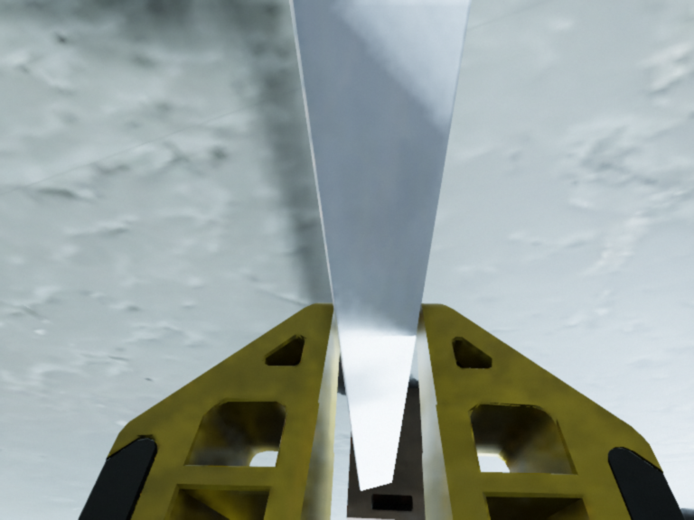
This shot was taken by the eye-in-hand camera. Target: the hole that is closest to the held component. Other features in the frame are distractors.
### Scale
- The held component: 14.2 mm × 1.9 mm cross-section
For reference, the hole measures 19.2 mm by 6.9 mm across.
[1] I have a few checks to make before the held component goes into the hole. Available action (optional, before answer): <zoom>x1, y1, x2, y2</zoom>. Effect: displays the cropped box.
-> <zoom>310, 380, 450, 520</zoom>
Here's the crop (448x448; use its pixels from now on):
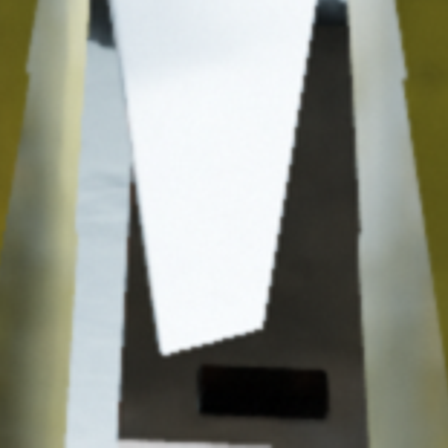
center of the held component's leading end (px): (210, 334)
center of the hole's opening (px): (262, 391)
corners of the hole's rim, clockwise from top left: (196, 364), (328, 369), (328, 420), (195, 414)
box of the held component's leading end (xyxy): [157, 313, 263, 355]
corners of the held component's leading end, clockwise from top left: (157, 340), (259, 313), (263, 327), (161, 355)
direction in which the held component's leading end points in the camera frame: [0.04, 0.49, 0.87]
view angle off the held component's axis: 8.4°
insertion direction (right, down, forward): [0.06, 0.59, 0.80]

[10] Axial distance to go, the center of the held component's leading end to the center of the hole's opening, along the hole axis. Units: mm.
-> Unclear from nearly end-on: probably 2 to 32 mm. A side view would settle it.
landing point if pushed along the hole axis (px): (215, 388)
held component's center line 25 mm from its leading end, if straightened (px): (205, 277)
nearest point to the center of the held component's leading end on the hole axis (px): (261, 338)

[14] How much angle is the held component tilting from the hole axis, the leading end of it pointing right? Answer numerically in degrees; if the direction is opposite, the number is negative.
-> -1.3

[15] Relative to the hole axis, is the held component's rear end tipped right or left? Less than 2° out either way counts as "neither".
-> neither

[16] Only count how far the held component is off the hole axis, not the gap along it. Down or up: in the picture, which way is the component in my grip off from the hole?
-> up

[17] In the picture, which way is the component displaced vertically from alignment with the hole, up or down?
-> Up

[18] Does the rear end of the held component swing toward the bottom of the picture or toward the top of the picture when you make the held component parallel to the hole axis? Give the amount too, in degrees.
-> 6.8° up

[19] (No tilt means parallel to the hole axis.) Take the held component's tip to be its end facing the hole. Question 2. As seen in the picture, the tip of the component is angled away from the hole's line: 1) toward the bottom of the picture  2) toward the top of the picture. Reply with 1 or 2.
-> 2

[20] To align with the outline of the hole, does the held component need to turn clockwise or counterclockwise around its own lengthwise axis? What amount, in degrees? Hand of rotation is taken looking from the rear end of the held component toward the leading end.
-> 16.7° clockwise
